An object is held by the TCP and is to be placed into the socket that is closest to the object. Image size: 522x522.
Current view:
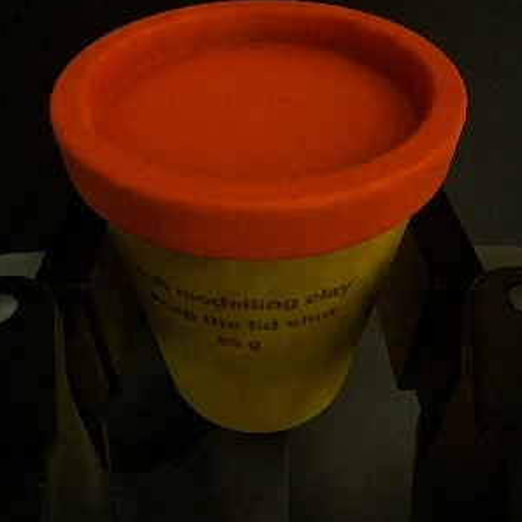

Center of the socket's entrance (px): [136, 375]
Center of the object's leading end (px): [258, 352]
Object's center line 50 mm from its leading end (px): [256, 110]
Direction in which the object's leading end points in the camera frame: [0.02, 0.60, 0.80]
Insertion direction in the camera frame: [0.03, 0.47, 0.88]
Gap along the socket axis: 8.8 mm
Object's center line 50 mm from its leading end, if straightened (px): [253, 149]
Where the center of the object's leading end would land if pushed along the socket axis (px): [259, 371]
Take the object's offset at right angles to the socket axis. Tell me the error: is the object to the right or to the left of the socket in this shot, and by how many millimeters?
To the right, 26.4 millimeters
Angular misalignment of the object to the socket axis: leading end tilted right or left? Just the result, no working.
Left
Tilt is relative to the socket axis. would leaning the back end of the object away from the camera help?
no
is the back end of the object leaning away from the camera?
yes
